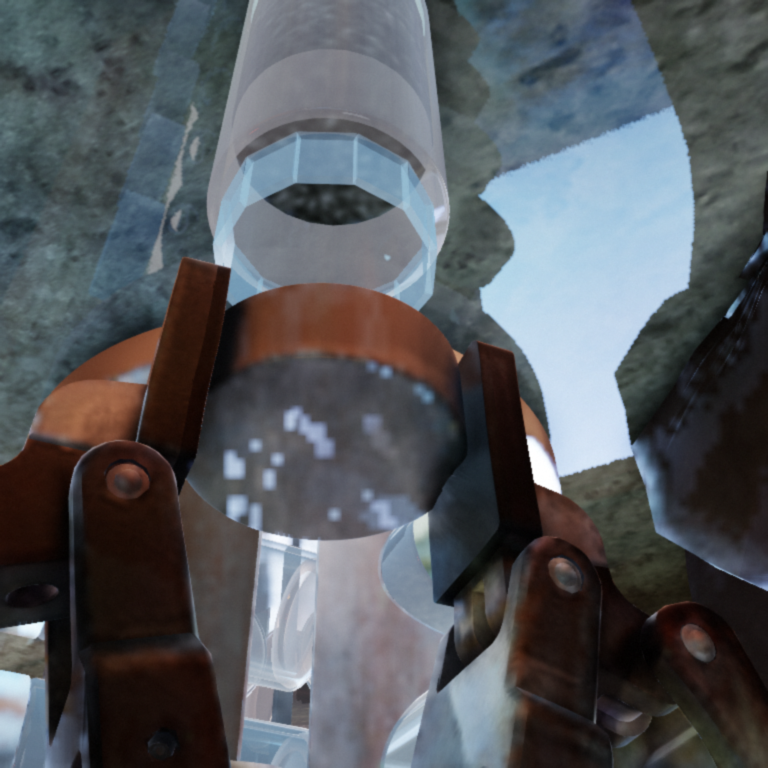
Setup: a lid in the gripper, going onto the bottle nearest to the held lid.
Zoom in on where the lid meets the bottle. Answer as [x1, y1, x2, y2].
[100, 90, 530, 520]
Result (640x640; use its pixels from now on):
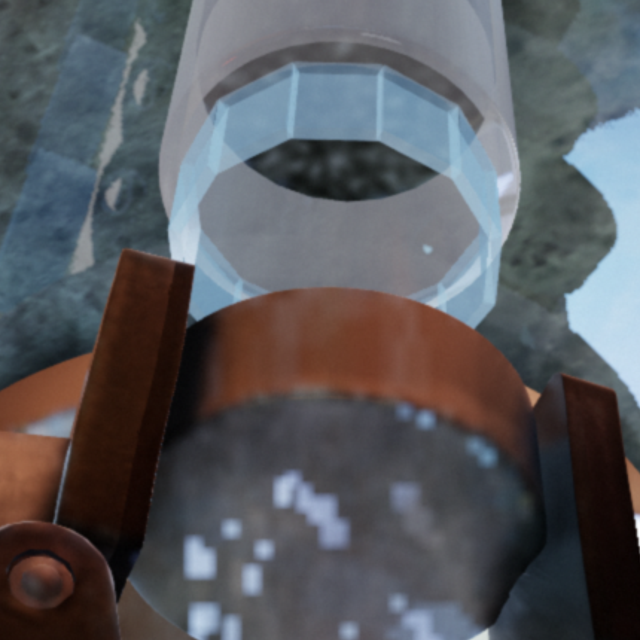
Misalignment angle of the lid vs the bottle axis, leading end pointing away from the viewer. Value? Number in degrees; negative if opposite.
+0.9
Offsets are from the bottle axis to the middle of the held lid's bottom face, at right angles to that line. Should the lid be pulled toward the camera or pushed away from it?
pulled
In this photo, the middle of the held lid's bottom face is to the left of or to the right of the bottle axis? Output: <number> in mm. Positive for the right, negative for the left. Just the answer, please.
+1
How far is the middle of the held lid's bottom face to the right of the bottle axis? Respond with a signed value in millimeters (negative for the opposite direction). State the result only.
+1
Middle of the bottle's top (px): x=336, y=268
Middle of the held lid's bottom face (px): x=335, y=439
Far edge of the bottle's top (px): x=331, y=386
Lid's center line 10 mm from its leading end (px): x=332, y=509
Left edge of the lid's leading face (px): x=133, y=430
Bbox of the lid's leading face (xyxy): [132, 282, 535, 564]
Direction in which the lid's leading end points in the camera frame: [-0.02, -0.72, 0.70]
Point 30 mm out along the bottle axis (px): x=326, y=470
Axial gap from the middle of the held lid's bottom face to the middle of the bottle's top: 17 mm
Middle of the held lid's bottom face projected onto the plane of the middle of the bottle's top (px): x=340, y=334
